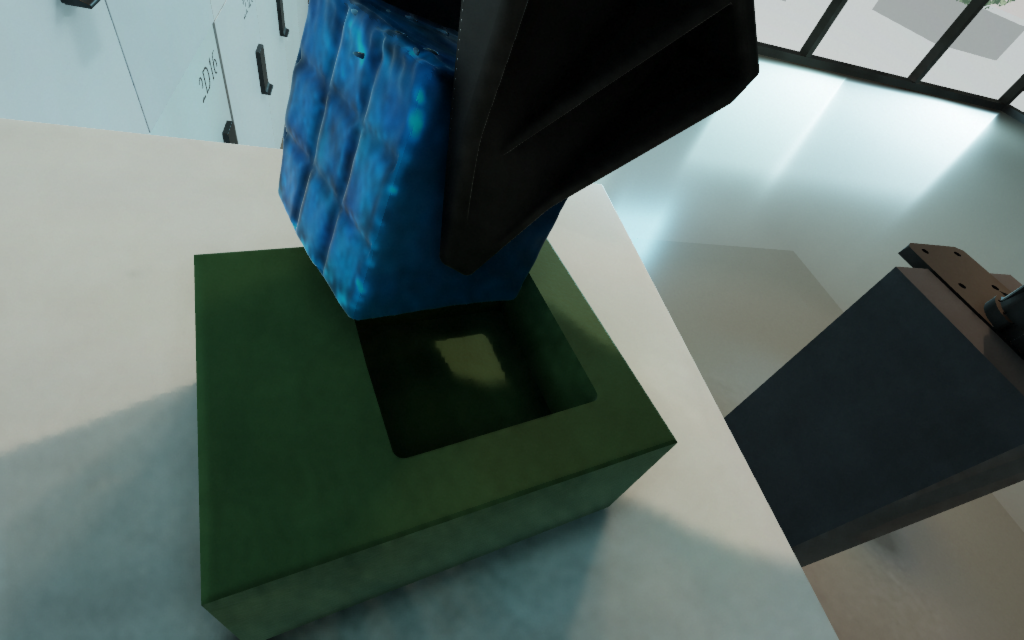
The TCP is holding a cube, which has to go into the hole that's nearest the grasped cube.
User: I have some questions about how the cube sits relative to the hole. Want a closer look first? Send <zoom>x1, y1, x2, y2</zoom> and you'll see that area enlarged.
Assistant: <zoom>160, 0, 730, 570</zoom>
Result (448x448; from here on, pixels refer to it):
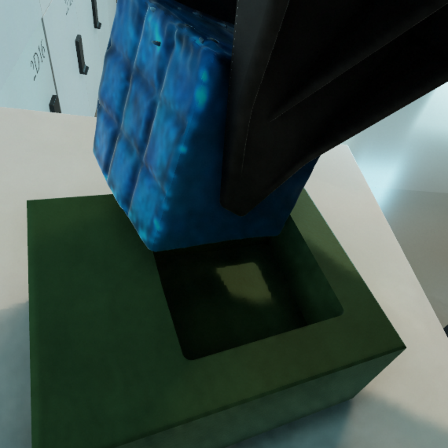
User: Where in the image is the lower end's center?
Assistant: (187, 196)
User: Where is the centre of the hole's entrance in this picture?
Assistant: (242, 263)
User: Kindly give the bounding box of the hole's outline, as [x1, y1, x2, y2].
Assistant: [142, 199, 349, 362]
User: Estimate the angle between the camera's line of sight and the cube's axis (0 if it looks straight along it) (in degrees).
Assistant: 61 deg
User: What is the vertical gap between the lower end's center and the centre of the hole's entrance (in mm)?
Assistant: 10.9 mm
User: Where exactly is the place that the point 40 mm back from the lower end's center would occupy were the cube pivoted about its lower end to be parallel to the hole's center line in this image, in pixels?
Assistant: (196, 103)
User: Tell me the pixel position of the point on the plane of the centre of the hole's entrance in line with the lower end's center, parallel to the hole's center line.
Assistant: (186, 216)
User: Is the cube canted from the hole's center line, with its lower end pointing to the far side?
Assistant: No
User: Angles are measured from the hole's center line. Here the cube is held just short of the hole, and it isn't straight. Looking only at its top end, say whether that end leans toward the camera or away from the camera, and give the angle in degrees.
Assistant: Away from the camera, 13°
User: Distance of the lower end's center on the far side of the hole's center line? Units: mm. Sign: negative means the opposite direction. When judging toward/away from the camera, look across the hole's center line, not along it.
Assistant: 20.6
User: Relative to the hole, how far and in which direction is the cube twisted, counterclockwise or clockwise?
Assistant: It's twisted 10° counterclockwise.
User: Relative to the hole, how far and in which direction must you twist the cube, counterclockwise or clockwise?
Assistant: Twist it 10° clockwise.
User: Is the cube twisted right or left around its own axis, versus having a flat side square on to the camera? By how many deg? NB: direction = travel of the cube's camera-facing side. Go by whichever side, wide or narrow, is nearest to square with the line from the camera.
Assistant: Right, 35 deg
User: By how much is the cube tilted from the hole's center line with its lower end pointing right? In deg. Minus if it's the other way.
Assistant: -10
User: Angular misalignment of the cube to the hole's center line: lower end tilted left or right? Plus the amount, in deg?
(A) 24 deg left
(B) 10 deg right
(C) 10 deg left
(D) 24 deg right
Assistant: C
